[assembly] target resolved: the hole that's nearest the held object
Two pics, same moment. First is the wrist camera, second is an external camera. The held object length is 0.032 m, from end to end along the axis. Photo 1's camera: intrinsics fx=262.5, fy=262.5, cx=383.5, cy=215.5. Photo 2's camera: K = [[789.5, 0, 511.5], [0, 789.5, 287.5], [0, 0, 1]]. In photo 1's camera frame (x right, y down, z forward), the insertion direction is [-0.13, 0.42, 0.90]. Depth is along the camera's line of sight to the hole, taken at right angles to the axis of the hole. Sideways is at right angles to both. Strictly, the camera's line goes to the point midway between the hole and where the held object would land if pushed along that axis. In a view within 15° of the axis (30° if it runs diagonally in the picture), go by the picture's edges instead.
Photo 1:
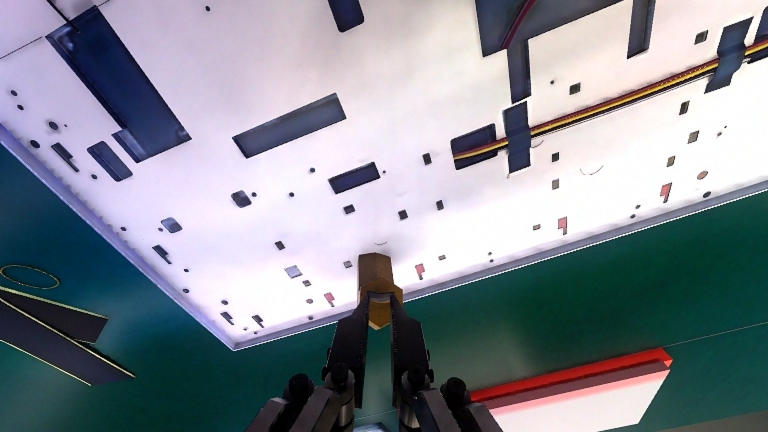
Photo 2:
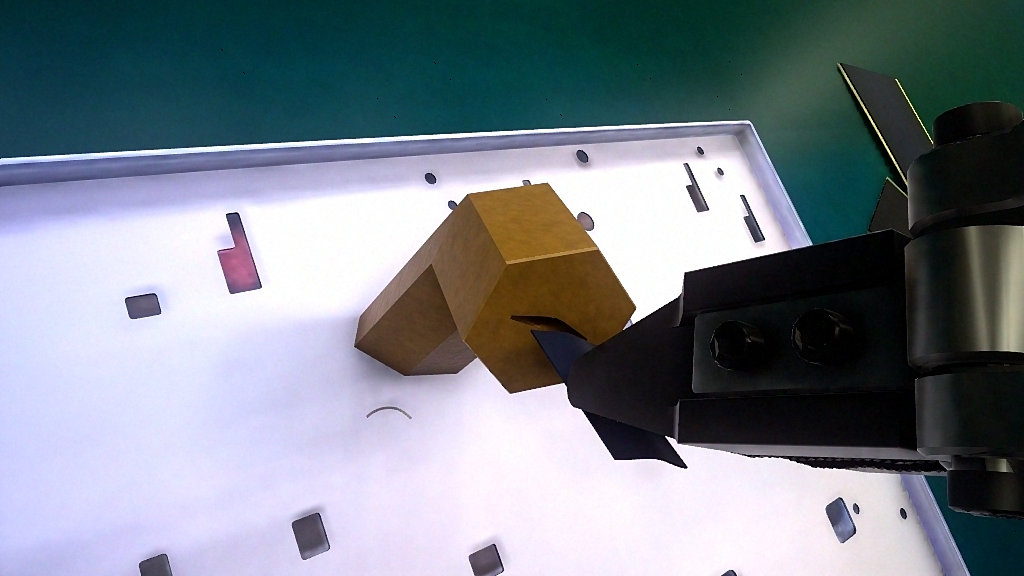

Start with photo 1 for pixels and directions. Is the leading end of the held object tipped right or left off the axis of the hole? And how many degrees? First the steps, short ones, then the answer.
Leading end at (379, 300)
30 mm back along its center line: (380, 293)
If it were straight, that would be at (386, 293)
The difference has a component of 5.6 px left
At about 1.82 px/mm, that's 5.6 / 1.82 = 3.1 mm
Its rear end leans asin(3.1 / 30) = 6° that way, so its leading end points right
=> Right, 6 degrees

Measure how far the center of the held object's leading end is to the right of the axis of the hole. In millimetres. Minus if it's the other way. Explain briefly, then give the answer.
Leading end at (379, 300), hole at (381, 301)
Gap along the axis ≈ 3.2 mm
Pushed straight in, it lands at (379, 301)
Its miss has a component of 2.3 px left
Scale that way ≈ 1.51 px/mm
Offset = 2.3 / 1.51 = 1.5 mm
=> -1.5

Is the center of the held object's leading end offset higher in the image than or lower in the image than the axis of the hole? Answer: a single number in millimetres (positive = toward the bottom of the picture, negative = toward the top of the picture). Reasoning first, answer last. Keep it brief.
Leading end at (379, 300), hole at (381, 301)
Gap along the axis ≈ 3.2 mm
Pushed straight in, it lands at (379, 301)
Its miss has a component of 0.3 px toward the bottom of the picture
Scale that way ≈ 1.58 px/mm
Offset = 0.3 / 1.58 = 0.2 mm
=> 0.2
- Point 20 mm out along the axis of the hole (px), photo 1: (385, 296)
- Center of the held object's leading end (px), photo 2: (565, 335)
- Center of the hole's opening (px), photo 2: (552, 324)
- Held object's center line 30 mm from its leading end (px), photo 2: (649, 454)
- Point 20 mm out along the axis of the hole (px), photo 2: (592, 393)
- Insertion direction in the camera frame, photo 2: [-0.28, -0.51, 0.81]
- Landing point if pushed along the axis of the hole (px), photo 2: (560, 325)
